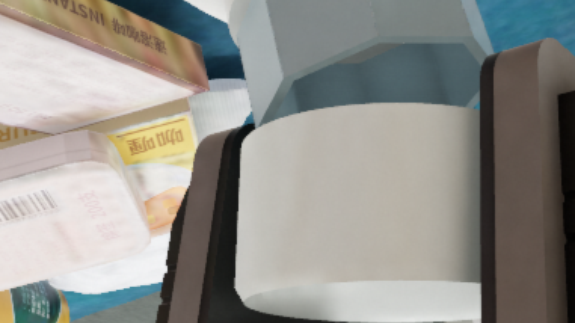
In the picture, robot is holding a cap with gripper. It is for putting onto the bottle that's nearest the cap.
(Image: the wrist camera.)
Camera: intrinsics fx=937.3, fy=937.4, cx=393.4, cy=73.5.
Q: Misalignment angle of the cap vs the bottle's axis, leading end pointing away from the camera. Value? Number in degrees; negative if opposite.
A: -7

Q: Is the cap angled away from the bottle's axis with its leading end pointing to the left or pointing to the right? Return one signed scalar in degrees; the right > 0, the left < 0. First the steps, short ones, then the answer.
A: Leading end at [395, 153]
10 mm back along its center line: [395, 237]
If it were straight, that would be at [417, 231]
The difference has a component of 22.4 px to the left
At about 8.79 px/mm, that's 22.4 / 8.79 = 2.5 mm
Its rear end leans asin(2.5 / 10) = 14° that way, so its leading end points to the right
=> 14
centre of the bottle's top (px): [380, 102]
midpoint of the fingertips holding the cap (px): [400, 163]
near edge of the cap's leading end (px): [375, 103]
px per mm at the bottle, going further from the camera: 3.7
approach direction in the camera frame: [-0.25, -0.84, 0.48]
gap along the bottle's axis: 6.7 mm
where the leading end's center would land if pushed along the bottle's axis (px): [381, 105]
